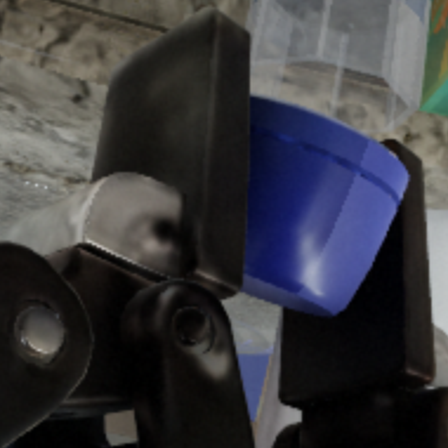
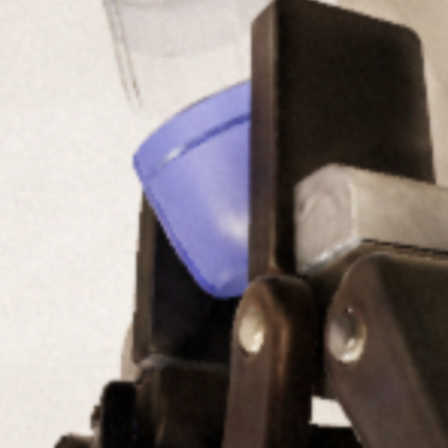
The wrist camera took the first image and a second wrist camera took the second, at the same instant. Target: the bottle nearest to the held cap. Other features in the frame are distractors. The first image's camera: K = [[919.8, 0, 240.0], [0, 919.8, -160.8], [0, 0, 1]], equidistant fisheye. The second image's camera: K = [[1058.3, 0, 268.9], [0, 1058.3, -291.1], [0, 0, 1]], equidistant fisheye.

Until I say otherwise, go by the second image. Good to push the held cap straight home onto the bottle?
No. Swing the held cap's back end 8° to the left and 9° nearer to the camera, pivoting on its leading end. Shift the held cap 2 mm to the left and 2 mm nearer to the camera. Then push it straight on.
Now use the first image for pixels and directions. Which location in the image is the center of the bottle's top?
(324,98)
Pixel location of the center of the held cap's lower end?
(299,137)
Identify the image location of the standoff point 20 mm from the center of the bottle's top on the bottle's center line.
(299,236)
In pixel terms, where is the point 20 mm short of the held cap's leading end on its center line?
(246,273)
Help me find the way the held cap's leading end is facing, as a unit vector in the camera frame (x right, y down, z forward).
[0.37, -0.78, 0.52]
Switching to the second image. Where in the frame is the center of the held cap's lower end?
(239,117)
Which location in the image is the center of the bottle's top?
(213,78)
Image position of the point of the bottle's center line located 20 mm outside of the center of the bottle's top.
(250,209)
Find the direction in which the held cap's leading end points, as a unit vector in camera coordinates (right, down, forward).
[-0.40, -0.70, 0.58]
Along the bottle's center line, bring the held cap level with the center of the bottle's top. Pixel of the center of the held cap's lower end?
(228,81)
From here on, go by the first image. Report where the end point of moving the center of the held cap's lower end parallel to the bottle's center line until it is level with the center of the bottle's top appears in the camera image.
(306,100)
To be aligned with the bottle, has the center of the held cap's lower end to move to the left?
no
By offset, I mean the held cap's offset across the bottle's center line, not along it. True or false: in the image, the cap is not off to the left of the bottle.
False
